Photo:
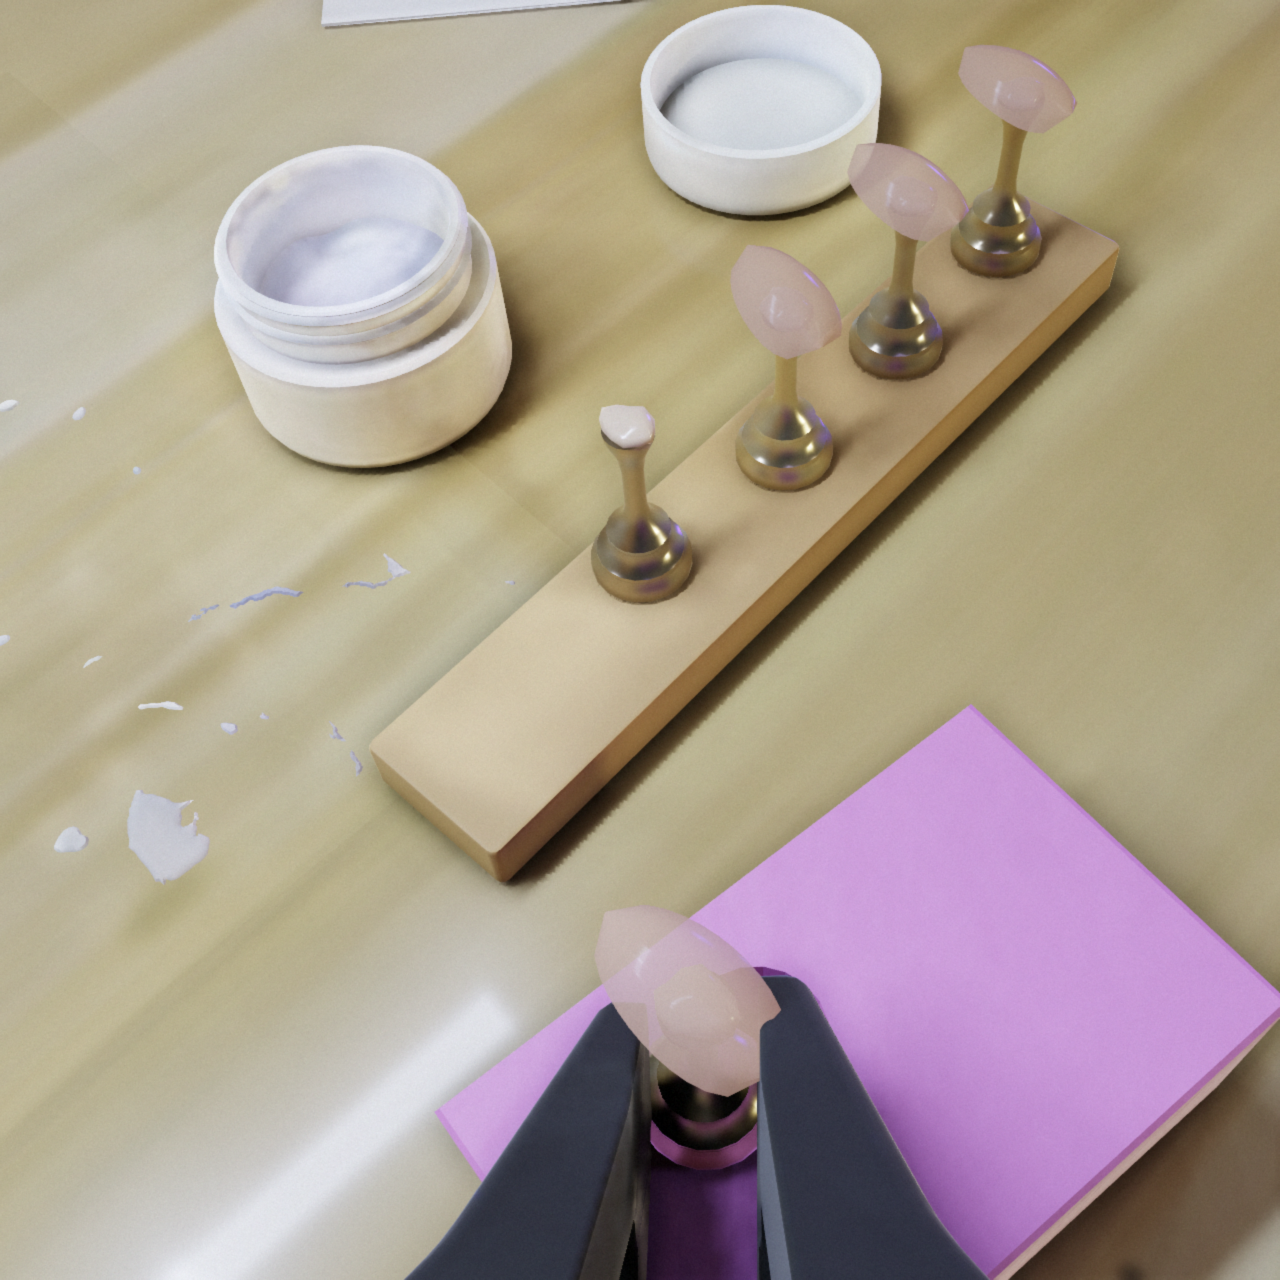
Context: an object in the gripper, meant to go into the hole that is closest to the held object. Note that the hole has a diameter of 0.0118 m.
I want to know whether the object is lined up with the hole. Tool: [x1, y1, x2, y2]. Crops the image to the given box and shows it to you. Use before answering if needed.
[570, 750, 1060, 1240]
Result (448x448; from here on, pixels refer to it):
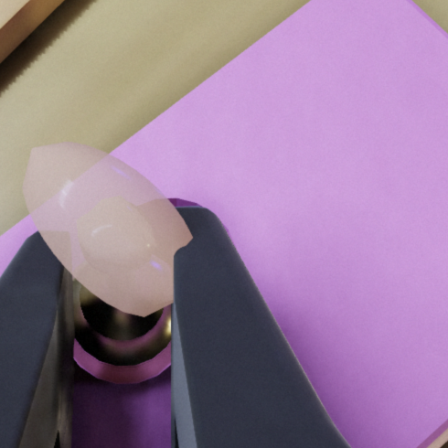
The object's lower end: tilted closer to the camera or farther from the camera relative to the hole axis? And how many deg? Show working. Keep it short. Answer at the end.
Lower end at [124, 317]
20 mm back along its center line: [117, 247]
If it were straight, that would be at [117, 241]
The difference has a component of 5.2 px closer to the camera
At about 13.27 px/mm, that's 5.2 / 13.27 = 0.4 mm
Its rear end leans asin(0.4 / 20) = 1° that way, so its lower end points farther from the camera
Answer: 1 degree farther
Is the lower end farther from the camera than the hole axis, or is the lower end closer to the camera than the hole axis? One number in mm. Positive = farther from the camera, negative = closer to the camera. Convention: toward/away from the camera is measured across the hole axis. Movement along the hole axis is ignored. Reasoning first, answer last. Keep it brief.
Lower end at [124, 317], hole at [170, 262]
Gap along the axis ≈ 0.3 mm
Pushed straight in, it lands at [124, 318]
Its miss has a component of 54.8 px closer to the camera
Scale that way ≈ 11.42 px/mm
Offset = 54.8 / 11.42 = 4.8 mm
Answer: -4.8
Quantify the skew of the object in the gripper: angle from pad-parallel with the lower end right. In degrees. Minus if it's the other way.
0
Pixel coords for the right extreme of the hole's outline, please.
[238, 260]
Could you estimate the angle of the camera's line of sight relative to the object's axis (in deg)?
14
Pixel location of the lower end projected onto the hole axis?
[170, 261]
